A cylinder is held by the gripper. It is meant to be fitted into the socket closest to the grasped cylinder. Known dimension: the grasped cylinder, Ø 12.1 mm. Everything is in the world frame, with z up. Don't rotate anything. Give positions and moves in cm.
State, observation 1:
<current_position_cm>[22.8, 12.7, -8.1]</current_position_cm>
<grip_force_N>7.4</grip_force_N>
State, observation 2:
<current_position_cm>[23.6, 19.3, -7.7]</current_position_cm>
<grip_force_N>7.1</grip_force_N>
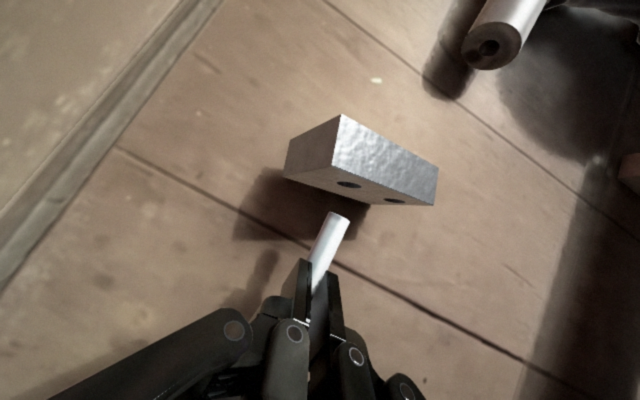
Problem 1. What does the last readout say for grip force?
7.1 N
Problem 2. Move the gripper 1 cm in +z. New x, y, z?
[23.6, 19.3, -6.7]
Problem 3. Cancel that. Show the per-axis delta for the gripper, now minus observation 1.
[0.8, 6.6, 0.4]
